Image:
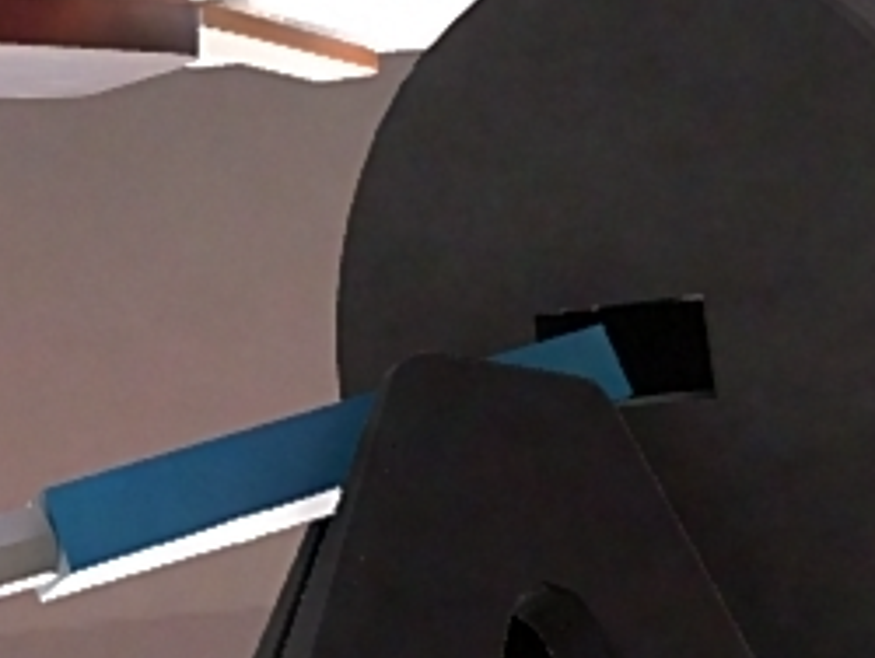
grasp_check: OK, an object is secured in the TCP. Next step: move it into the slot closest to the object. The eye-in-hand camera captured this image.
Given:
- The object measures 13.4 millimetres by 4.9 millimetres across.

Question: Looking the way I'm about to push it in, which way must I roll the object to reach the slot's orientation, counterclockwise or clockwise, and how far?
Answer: Clockwise, 17°.
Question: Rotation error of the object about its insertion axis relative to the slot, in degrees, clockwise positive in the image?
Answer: -17
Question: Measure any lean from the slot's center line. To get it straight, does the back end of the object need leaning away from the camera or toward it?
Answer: Toward the camera
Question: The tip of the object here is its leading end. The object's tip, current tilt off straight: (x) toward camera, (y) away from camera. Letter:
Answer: x
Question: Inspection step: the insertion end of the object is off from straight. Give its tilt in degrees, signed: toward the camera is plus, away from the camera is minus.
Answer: 10°
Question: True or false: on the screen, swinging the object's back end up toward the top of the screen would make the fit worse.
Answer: False
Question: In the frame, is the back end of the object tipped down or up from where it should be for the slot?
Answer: down
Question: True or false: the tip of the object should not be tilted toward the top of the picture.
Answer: True
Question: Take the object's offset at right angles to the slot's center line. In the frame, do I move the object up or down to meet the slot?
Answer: up
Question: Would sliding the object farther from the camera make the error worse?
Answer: No
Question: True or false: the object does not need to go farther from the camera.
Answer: False
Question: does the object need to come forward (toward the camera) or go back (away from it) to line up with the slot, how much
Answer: back, 3.5 mm
